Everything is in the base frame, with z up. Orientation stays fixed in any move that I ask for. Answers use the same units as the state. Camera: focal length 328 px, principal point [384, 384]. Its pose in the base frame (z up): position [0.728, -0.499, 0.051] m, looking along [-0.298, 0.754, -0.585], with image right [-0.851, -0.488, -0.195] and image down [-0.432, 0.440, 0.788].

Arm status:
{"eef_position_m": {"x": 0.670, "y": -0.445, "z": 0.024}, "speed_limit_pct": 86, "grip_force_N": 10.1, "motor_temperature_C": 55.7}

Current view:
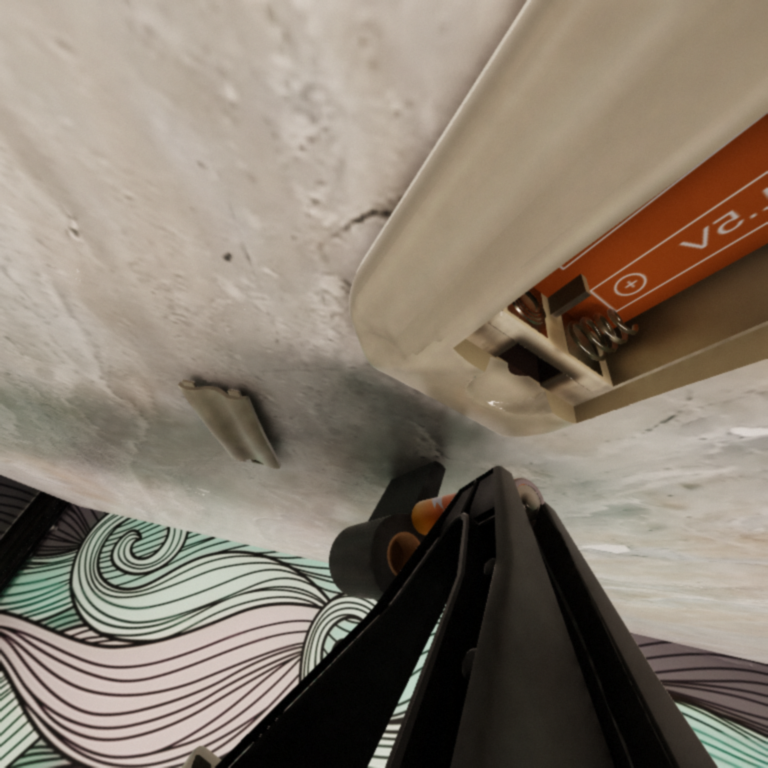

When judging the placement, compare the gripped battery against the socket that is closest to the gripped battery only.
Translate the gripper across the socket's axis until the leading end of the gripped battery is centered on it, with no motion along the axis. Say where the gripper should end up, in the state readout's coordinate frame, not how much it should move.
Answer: {"x": 0.674, "y": -0.445, "z": 0.036}
